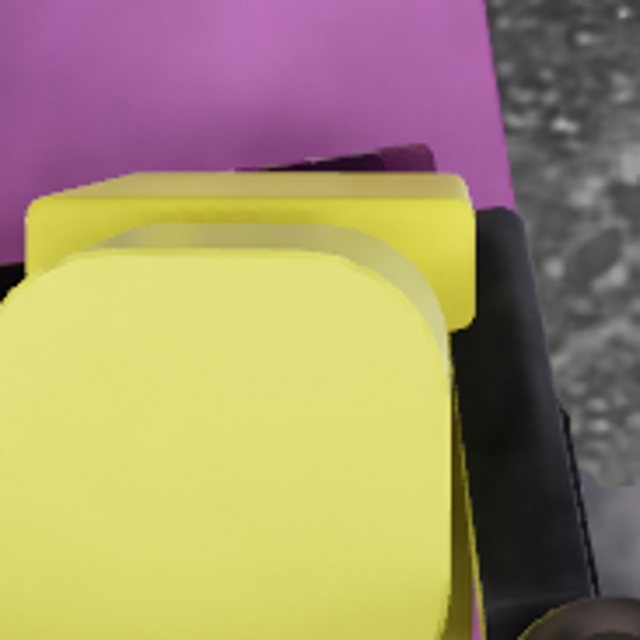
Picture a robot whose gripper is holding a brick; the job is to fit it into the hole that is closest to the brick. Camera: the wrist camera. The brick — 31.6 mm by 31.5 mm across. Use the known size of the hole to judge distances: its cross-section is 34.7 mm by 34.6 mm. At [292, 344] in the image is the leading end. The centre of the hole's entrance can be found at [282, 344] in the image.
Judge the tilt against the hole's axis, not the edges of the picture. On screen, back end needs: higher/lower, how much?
Higher, 4°

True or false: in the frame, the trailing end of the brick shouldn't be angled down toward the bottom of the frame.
True

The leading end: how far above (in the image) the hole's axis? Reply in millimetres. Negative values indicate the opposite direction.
0.6

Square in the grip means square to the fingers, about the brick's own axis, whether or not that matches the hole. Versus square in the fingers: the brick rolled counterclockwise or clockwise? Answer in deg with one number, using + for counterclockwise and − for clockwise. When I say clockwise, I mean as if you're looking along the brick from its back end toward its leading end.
-7

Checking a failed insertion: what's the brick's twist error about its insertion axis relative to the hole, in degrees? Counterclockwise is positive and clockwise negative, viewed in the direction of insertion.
-8°

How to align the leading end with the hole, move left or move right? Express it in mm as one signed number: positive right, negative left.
-0.1

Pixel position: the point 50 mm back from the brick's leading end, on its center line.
[223, 461]

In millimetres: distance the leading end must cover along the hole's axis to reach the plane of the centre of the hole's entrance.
Unclear from nearly end-on: roughly 0 to 16 mm. A side view would help.

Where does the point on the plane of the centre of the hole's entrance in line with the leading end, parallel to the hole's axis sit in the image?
[283, 338]

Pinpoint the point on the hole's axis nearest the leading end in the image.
[291, 351]
